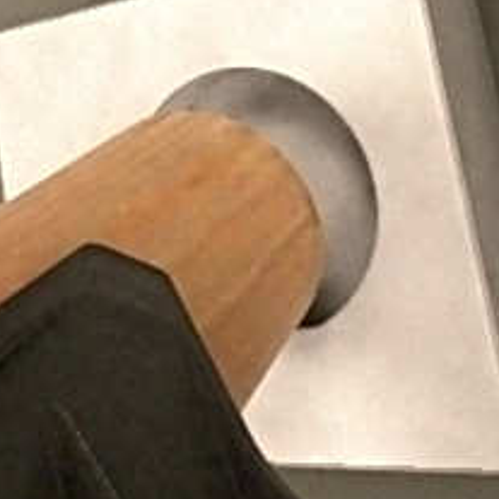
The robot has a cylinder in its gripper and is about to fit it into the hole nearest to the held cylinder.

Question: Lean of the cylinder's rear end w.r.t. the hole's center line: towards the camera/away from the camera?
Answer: towards
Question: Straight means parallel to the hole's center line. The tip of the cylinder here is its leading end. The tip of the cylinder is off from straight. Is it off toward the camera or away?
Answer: away
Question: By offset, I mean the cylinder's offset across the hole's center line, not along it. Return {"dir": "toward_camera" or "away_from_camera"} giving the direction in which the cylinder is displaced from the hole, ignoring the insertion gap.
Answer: {"dir": "away_from_camera"}
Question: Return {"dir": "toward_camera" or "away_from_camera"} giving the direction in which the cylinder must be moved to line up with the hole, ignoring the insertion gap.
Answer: {"dir": "toward_camera"}
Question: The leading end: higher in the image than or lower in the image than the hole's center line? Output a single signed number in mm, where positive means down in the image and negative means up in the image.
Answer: 3.7
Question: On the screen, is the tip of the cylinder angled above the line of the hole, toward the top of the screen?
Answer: Yes
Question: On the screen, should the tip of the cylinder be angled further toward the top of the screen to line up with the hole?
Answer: No
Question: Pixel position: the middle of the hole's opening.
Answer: (244, 201)
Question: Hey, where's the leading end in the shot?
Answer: (197, 232)
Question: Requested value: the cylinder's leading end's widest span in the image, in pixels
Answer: 259 px
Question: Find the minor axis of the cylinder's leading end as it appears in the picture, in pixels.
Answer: 221 px
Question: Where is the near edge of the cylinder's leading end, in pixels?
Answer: (316, 206)
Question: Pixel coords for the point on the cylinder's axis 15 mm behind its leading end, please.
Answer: (167, 261)
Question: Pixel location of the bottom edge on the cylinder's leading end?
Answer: (237, 352)
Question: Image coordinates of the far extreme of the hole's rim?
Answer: (132, 223)
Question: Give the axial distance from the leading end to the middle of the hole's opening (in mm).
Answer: 9.4 mm
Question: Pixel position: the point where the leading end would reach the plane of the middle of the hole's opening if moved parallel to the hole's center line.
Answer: (222, 227)
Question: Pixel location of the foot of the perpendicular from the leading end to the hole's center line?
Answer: (219, 205)
